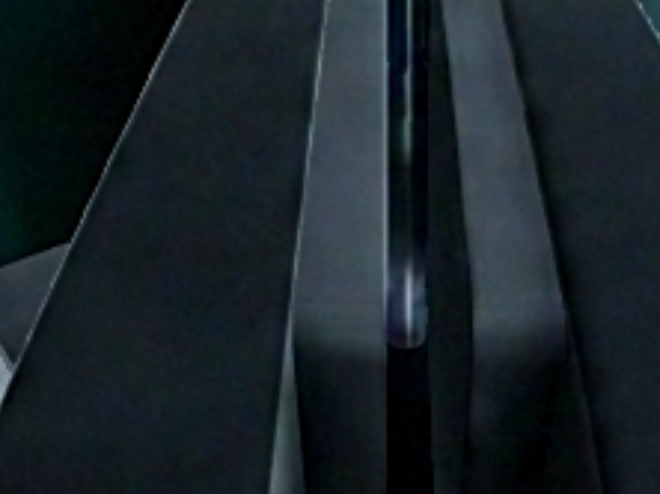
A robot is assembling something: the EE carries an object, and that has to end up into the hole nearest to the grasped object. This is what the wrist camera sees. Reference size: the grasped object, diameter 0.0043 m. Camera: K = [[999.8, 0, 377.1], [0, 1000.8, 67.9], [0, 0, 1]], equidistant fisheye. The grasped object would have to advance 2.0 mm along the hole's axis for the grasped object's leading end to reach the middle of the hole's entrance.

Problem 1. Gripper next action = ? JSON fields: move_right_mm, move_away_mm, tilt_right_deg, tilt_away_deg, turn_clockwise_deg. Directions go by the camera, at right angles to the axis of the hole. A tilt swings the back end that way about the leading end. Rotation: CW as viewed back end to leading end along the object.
{"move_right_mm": 0.0, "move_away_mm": -7.3, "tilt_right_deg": -2, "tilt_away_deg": -7, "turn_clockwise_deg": 0}
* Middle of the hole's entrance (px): (407, 425)
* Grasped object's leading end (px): (405, 340)
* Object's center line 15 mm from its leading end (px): (406, 157)
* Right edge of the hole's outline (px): (445, 424)
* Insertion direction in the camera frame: [0.03, 0.91, 0.41]
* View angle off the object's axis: 58°
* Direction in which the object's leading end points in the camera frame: [0.01, 0.96, 0.29]
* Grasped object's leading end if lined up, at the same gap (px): (406, 405)
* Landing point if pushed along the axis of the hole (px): (405, 359)
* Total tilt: 7°
